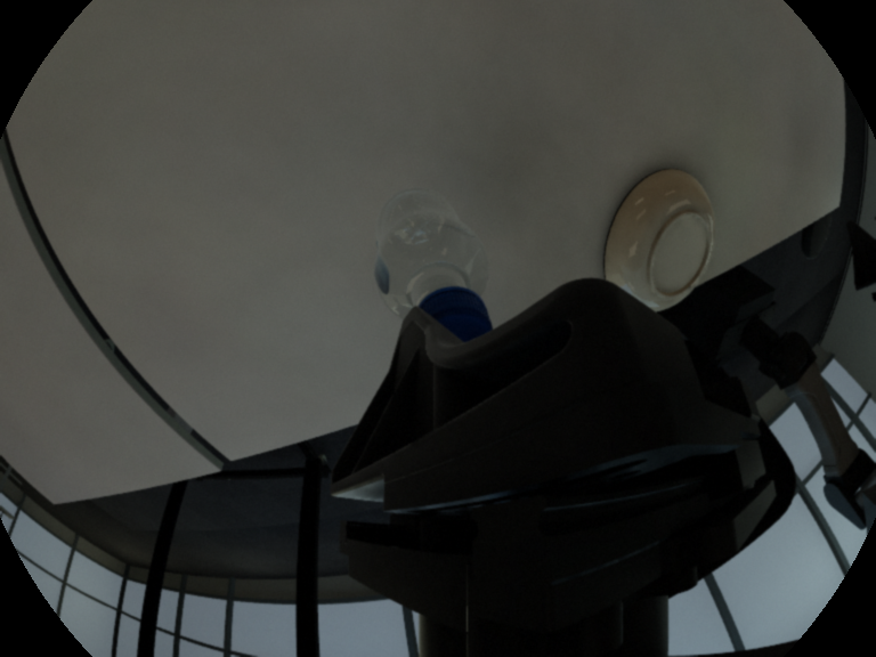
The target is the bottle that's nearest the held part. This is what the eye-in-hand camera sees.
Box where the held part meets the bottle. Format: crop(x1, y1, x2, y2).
crop(380, 250, 500, 370)
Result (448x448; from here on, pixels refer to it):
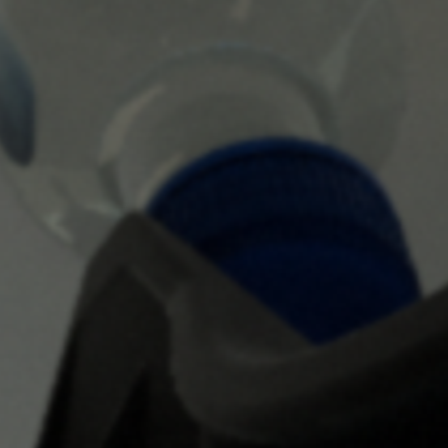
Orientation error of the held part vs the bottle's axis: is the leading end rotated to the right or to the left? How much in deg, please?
4° right
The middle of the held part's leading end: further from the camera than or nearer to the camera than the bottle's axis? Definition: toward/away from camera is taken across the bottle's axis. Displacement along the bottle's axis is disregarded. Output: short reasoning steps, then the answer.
Leading end at (266, 249), bottle at (243, 226)
Gap along the axis ≈ 1.7 mm
Pushed straight on, it lands at (263, 242)
Its miss has a component of 21.4 px further from the camera
Scale that way ≈ 7.01 px/mm
Offset = 21.4 / 7.01 = 3.1 mm
So: Further
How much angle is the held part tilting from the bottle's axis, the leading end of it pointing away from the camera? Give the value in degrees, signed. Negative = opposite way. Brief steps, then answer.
If it were straight, the held part would be seen about 34° from end-on
It's seen about 39° from end-on
Its back end leans 39 - 34 = 5° further from the camera, so its leading end points nearer to the camera
So: -5
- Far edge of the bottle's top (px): (272, 311)
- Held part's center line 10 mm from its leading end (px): (278, 303)
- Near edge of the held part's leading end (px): (228, 143)
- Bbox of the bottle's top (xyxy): [133, 127, 349, 318]
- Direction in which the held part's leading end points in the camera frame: [-0.11, -0.64, 0.76]
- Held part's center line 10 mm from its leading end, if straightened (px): (282, 296)
